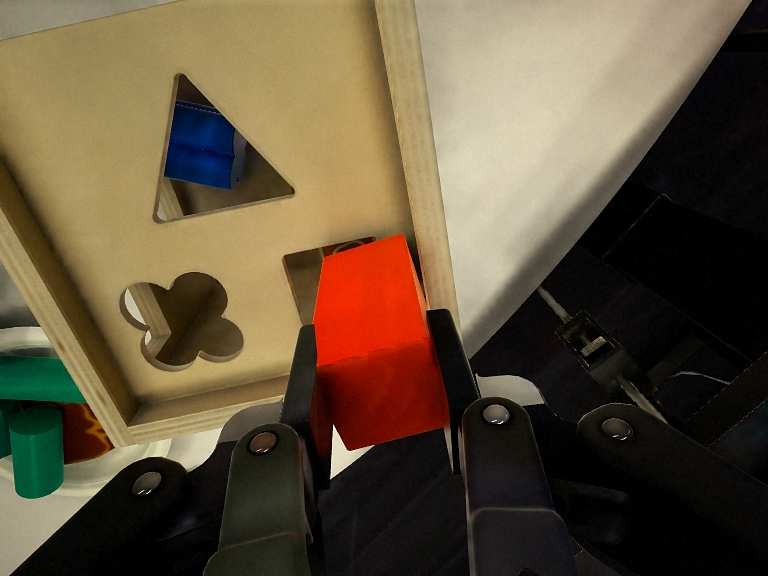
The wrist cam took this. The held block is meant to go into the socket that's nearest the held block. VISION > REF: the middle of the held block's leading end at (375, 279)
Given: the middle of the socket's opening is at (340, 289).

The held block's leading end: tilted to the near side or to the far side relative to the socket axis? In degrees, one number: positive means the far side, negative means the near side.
-4
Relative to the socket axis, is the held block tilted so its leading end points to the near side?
Yes
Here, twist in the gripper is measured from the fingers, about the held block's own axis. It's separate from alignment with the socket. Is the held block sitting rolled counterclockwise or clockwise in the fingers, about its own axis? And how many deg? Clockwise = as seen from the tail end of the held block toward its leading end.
Counterclockwise, 11°
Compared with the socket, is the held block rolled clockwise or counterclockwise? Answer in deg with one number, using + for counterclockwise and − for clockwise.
7
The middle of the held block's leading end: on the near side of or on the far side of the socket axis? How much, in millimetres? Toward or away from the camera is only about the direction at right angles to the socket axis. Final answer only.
Near side, 6 mm
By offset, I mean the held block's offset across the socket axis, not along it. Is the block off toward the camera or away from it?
toward
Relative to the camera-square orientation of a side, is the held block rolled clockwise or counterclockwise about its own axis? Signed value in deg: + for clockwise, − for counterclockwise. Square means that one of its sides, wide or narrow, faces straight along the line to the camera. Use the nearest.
-14
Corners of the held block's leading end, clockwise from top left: (322, 256), (403, 231), (425, 301), (351, 323)
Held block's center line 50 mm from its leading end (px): (383, 371)
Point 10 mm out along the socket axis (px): (339, 301)
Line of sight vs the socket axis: 25°
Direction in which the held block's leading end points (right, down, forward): [-0.05, -0.49, 0.87]
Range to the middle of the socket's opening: 16.8 cm
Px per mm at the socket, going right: 2.7
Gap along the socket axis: 6 mm
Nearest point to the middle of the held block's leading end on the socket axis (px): (340, 296)
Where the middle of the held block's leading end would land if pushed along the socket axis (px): (374, 273)
